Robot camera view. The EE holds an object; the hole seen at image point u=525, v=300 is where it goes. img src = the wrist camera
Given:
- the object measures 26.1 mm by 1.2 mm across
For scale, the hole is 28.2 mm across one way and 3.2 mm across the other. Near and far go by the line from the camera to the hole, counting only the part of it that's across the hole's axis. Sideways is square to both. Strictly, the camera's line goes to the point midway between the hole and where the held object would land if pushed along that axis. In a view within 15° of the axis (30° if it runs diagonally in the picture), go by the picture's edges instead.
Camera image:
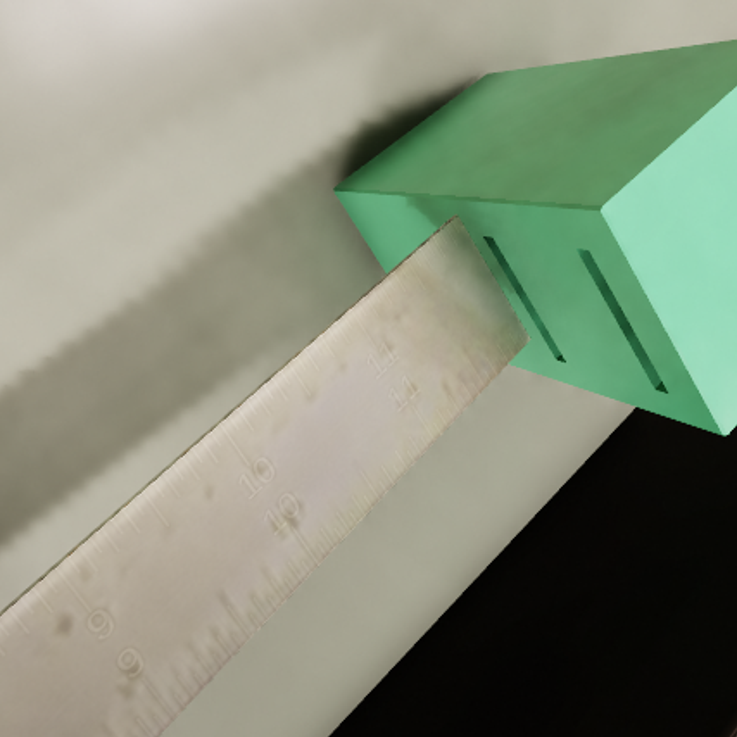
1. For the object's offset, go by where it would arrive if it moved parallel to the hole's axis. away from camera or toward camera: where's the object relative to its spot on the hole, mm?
toward camera, 6.8 mm
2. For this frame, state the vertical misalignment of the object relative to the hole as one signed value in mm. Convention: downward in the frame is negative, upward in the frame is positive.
+6.6 mm
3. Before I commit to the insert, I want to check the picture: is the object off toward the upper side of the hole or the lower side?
It's off toward the upper side in the picture.
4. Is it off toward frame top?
Yes
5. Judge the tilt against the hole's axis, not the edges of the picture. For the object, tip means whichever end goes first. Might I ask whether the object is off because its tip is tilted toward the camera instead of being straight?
No
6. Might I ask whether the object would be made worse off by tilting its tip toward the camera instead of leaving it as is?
No
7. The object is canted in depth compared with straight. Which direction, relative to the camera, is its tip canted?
Away from the camera
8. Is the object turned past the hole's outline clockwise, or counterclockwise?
counterclockwise
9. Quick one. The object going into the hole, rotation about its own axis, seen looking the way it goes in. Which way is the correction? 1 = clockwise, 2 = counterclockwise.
1
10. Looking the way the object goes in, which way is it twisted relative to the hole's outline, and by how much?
Counterclockwise, 2°
